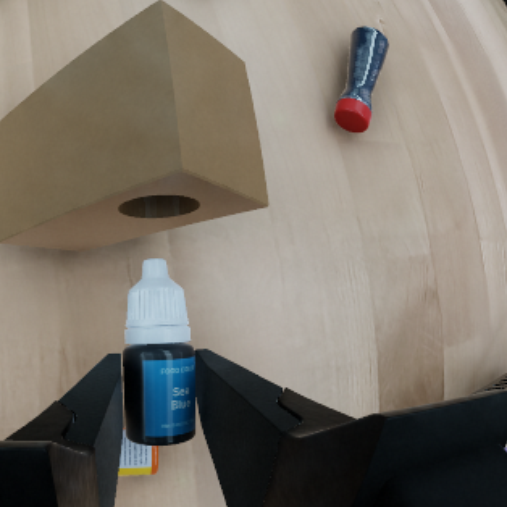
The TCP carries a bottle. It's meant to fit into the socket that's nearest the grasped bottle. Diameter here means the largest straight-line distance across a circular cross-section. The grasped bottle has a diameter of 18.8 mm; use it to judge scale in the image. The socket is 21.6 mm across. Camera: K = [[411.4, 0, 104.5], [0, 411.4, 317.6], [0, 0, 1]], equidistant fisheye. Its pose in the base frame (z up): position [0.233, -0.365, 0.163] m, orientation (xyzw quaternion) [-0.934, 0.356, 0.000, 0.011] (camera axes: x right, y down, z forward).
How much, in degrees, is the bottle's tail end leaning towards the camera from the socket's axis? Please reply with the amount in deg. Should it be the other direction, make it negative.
0
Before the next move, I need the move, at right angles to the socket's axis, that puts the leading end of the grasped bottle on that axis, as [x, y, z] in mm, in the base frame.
[1.3, -1.1, 3.5]
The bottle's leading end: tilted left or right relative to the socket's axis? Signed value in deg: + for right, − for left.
0
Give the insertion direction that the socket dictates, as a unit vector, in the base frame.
[0.63, 0.77, 0.00]
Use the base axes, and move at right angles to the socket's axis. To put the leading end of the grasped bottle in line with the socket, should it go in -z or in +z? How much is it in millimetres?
+z, 3.5 mm
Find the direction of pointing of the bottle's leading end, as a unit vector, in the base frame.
[0.64, 0.77, 0.00]
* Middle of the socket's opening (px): (159, 207)
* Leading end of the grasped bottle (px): (154, 259)
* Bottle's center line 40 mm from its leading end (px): (160, 411)
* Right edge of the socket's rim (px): (200, 205)
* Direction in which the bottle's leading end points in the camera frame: [-0.04, -1.00, 0.02]
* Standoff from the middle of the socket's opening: 13.3 mm
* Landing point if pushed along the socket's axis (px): (151, 211)
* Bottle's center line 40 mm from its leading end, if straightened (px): (160, 411)
